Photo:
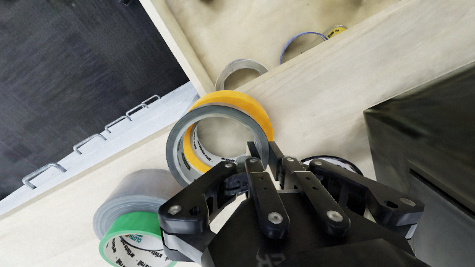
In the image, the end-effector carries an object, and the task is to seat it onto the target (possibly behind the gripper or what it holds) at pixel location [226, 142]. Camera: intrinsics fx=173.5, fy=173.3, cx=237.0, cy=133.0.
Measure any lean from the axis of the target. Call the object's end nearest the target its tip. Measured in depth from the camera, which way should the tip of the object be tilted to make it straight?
Toward the camera
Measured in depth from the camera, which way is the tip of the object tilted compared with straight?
Away from the camera
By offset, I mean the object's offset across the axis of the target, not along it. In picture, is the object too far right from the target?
No
